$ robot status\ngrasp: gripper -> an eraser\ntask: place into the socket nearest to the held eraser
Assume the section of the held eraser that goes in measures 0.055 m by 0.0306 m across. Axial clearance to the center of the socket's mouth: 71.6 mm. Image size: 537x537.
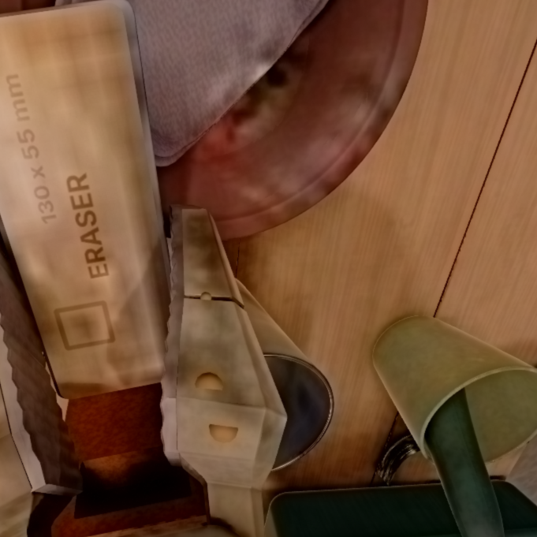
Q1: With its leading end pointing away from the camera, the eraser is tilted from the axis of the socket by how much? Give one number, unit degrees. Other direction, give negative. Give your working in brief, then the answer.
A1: If it were straight, the eraser would be seen about 53° from end-on
It's seen about 58° from end-on
Its rear end leans 58 - 53 = 5° away from the camera, so its leading end points towards the camera
=> -5
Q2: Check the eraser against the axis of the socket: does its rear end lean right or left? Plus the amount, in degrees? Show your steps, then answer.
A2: Leading end at [125, 369]
50 mm back along its center line: [100, 263]
If it were straight, that would be at [98, 267]
The difference has a component of 3.9 px right
At about 2.6 px/mm, that's 3.9 / 2.6 = 1.5 mm
Its rear end leans asin(1.5 / 50) = 2° that way, so its leading end points left
=> 2° right
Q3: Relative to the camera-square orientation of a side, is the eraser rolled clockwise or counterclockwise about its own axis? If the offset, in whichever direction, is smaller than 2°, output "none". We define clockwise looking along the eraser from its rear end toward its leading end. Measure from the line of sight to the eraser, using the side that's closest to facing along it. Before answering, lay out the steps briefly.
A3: Across its leading end, its midline runs from [66, 380] to [183, 358]
Square to the camera, that would run from [65, 384] to [182, 354]
So it's rolled about 7° clockwise
=> Clockwise
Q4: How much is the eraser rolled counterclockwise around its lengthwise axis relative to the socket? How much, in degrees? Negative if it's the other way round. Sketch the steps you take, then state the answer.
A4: Across its leading end, its midline runs from [66, 380] to [183, 358]
Matched to the socket, that would run from [66, 379] to [184, 358]
So it's rolled about 1° counterclockwise
=> 1
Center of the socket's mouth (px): [132, 477]
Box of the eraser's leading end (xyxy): [61, 341, 188, 401]
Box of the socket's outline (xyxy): [73, 441, 191, 519]
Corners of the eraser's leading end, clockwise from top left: [70, 362], [179, 341], [188, 377], [61, 401]
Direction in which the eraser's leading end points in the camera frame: [0.14, 0.91, 0.40]
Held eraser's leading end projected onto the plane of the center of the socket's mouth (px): [154, 475]
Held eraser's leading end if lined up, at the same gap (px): [99, 372]
